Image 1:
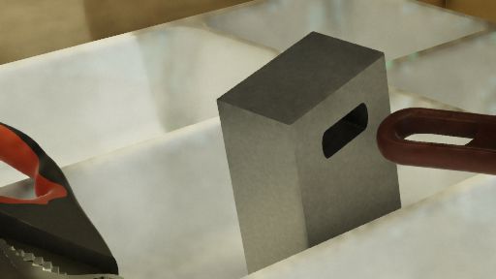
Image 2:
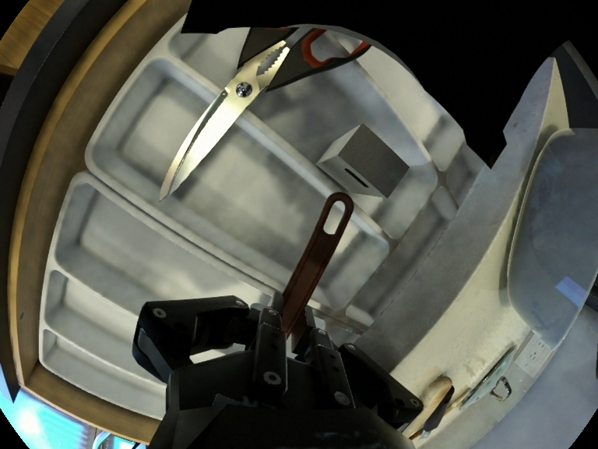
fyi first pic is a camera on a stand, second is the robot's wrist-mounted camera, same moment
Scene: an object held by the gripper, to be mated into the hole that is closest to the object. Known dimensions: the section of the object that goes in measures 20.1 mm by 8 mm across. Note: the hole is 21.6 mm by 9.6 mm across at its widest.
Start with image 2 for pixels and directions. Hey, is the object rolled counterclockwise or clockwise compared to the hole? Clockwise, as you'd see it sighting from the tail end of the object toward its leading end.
Counterclockwise
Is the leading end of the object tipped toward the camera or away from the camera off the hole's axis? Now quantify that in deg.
0°
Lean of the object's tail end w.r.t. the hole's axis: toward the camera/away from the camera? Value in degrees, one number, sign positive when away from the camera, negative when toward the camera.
0
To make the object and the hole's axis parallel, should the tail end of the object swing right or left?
Left
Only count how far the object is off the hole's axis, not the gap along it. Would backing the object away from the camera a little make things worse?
No
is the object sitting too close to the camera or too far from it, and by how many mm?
too close to the camera, 4.9 mm
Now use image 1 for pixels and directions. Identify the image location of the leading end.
(379, 132)
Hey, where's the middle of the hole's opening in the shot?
(345, 130)
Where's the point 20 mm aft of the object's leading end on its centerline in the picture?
(443, 140)
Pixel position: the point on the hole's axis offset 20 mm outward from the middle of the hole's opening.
(399, 149)
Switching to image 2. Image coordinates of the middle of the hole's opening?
(356, 178)
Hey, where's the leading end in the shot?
(345, 193)
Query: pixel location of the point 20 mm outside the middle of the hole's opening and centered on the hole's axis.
(339, 200)
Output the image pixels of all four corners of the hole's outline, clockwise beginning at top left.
(343, 168), (347, 167), (370, 187), (365, 187)
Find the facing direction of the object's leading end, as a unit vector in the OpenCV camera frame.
[0.42, -0.91, -0.05]
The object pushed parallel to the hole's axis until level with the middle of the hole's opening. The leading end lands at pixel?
(357, 176)
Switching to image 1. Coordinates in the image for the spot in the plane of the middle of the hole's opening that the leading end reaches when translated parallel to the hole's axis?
(341, 119)
